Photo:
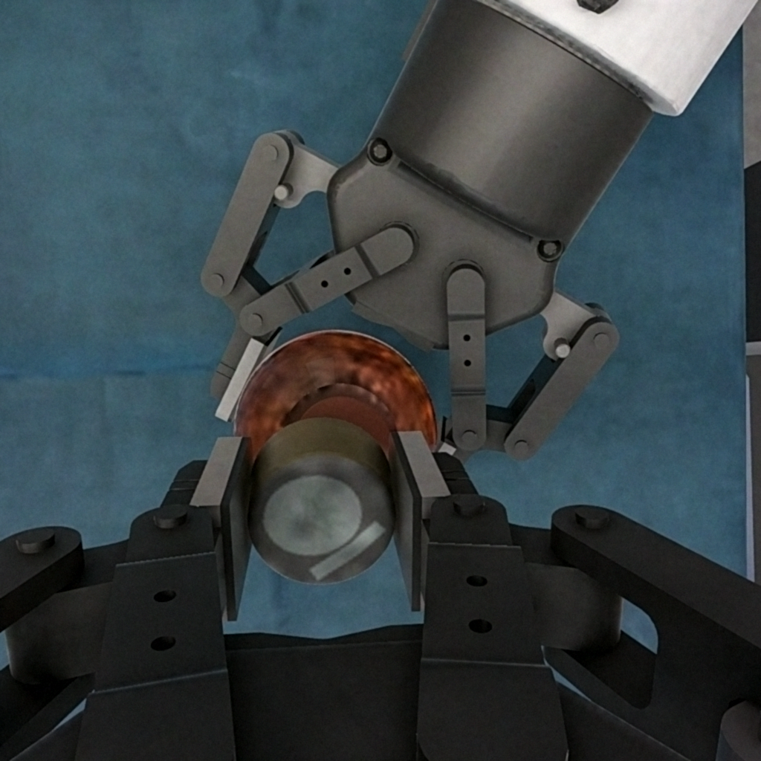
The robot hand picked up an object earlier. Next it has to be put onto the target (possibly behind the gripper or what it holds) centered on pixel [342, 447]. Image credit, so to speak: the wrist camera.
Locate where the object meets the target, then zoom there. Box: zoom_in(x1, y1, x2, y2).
zoom_in(190, 320, 470, 600)
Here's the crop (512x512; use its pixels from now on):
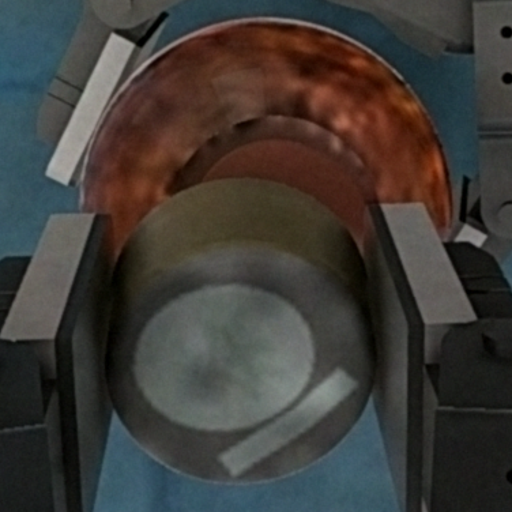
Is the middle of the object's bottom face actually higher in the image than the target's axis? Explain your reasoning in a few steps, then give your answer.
Leading end at [240, 297], target at [278, 233]
Gap along the axis ≈ 22.7 mm
Pushed straight on, it lands at [238, 274]
Its miss has a component of 41.2 px down in the image
Scale that way ≈ 7.3 px/mm
Offset = 41.2 / 7.3 = 5.6 mm
So: No
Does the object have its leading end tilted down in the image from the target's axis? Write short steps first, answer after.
Leading end at [240, 297]
10 mm back along its center line: [241, 336]
If it were straight, that would be at [241, 309]
The difference has a component of 27.5 px down in the image
At about 8.92 px/mm, that's 27.5 / 8.92 = 3.1 mm
Its tail end leans asin(3.1 / 10) = 18° that way, so its leading end points up in the image
So: No
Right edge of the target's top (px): [369, 232]
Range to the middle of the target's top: 18.1 cm
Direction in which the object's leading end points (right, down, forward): [-0.09, -0.31, 0.95]
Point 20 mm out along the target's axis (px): [284, 247]
